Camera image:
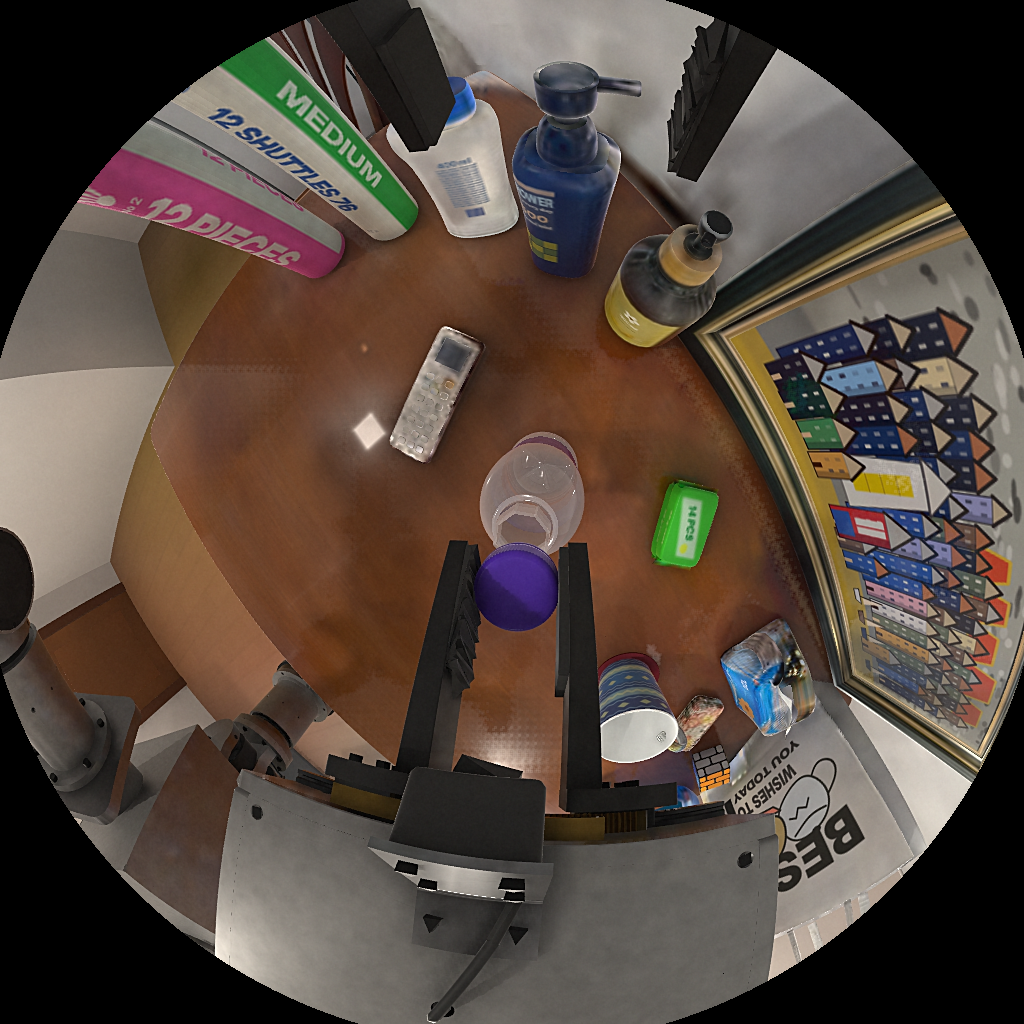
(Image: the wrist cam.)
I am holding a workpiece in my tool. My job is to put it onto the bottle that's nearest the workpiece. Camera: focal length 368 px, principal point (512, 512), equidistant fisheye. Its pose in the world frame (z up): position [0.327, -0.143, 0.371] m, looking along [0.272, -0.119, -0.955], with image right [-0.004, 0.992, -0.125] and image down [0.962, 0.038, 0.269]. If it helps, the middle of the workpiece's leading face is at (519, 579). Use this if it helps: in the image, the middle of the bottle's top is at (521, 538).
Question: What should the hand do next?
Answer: Tilt the workpiece's tail end 10.0° away from the camera, pivoting on its leading end. Shift the workpiece 0.0036 m left and 0.0097 m towards the camera. Then push it straight on.
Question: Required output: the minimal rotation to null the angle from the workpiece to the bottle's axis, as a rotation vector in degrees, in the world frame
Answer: [2, 10, 0]
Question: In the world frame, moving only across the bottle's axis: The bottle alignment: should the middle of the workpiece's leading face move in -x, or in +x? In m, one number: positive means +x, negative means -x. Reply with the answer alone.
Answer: -0.0102
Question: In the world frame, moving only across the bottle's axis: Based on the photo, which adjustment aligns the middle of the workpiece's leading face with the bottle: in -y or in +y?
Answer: -y
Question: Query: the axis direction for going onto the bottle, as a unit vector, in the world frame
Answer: [0.00, 0.00, -1.00]
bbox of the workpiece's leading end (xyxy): [480, 541, 558, 616]
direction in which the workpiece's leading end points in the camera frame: [0.09, -0.10, 0.99]
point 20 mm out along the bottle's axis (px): (515, 557)
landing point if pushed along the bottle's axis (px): (523, 561)
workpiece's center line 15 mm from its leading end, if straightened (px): (514, 598)
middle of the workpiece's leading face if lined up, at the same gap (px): (516, 555)
